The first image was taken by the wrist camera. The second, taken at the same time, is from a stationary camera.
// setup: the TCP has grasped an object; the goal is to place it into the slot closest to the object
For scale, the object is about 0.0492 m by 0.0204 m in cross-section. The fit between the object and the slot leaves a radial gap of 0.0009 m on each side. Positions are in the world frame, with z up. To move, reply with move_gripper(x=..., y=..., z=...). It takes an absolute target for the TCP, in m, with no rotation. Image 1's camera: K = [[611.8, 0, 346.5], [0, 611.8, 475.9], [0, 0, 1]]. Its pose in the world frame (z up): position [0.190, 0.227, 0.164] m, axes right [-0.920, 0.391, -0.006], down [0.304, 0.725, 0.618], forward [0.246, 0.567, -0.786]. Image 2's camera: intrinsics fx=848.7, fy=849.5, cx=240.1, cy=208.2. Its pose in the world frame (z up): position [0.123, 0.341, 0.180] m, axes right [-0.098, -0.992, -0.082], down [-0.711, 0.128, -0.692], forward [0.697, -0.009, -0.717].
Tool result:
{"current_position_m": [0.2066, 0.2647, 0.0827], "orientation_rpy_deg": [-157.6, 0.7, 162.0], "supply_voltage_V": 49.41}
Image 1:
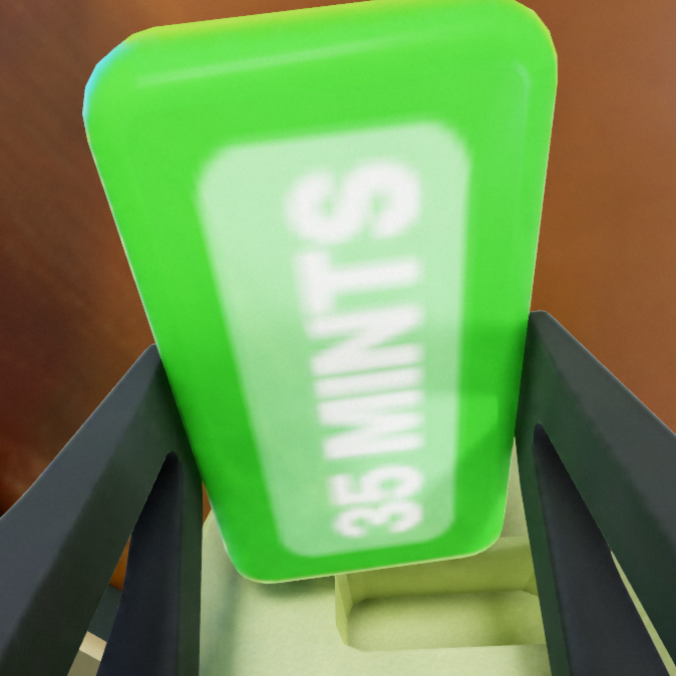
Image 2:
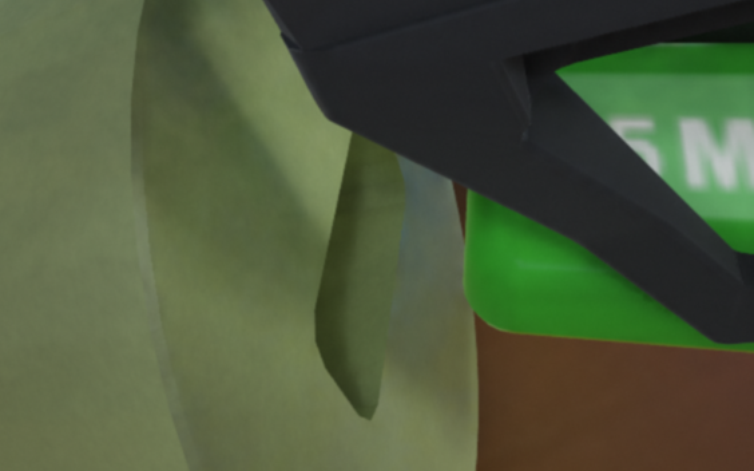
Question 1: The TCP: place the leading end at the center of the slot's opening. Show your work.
Now at [0.2066, 0.2647, 0.0827]
Move by [-0.0131, 0.0193, 0.0015]
x: 0.2066 - 0.0131 = 0.1935
y: 0.2647 + 0.0193 = 0.2840
z: 0.0827 + 0.0015 = 0.0842
Answer: move_gripper(x=0.1935, y=0.2840, z=0.0842)
